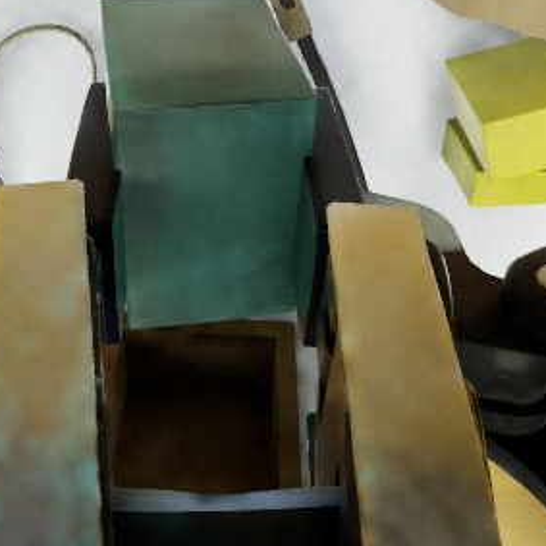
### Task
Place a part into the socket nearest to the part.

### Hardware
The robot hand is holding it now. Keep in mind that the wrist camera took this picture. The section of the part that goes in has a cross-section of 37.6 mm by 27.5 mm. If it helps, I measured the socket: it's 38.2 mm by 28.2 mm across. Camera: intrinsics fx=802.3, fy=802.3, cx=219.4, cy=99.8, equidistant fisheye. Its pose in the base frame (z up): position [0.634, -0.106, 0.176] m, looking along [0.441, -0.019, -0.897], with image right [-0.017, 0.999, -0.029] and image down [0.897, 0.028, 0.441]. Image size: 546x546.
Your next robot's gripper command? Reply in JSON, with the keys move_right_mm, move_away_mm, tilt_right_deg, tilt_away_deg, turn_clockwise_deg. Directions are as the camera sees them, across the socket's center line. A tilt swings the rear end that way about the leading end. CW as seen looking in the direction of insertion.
{"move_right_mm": -0.8, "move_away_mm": -22.4, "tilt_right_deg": 0, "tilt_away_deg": 3, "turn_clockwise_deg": 12}
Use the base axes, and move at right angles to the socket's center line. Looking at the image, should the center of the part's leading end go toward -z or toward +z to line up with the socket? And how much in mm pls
22.5 mm +z
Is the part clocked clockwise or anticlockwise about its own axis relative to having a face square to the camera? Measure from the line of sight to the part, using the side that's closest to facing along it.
Anticlockwise
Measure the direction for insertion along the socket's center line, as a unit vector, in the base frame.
[1.00, 0.00, 0.00]
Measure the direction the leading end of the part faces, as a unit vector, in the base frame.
[1.00, -0.01, -0.06]
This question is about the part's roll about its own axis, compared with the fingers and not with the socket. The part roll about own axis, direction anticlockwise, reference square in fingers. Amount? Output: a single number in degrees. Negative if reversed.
+8
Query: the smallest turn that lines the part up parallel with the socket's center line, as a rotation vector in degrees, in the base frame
[0, -3, 0]
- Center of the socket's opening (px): (192, 410)
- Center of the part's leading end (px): (196, 250)
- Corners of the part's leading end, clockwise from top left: (112, 192), (252, 182), (297, 317), (126, 333)
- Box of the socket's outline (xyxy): [89, 329, 279, 506]
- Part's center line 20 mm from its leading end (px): (197, 154)
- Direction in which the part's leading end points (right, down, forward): [-0.02, 0.87, 0.49]
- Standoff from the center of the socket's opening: 16.5 mm
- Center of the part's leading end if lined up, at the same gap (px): (191, 338)
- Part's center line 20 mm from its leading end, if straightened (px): (196, 150)
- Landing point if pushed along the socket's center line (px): (196, 320)
